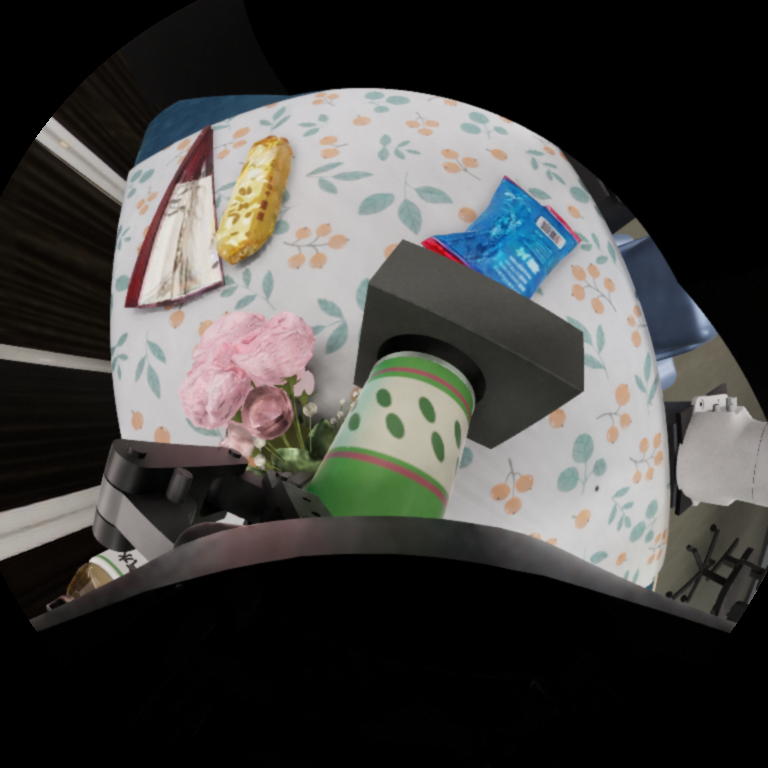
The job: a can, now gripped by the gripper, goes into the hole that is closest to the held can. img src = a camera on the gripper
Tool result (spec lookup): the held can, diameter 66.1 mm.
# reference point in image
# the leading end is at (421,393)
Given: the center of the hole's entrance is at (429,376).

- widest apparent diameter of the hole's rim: 115 px
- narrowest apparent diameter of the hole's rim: 65 px
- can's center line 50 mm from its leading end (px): (393,464)
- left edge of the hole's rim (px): (377,354)
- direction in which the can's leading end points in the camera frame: [0.36, -0.70, 0.61]
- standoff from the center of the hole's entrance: 10 mm
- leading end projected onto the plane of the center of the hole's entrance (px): (426,380)
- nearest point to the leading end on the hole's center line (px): (424,389)
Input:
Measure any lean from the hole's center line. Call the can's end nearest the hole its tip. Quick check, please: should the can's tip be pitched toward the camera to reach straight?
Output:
Yes
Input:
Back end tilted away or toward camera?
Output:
toward
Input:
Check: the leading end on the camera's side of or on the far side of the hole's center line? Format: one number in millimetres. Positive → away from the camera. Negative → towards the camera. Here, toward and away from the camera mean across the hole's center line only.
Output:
6
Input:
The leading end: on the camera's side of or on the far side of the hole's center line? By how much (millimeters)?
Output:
far side, 6 mm
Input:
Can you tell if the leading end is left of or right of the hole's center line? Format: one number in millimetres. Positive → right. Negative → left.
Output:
-1
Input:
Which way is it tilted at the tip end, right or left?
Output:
left
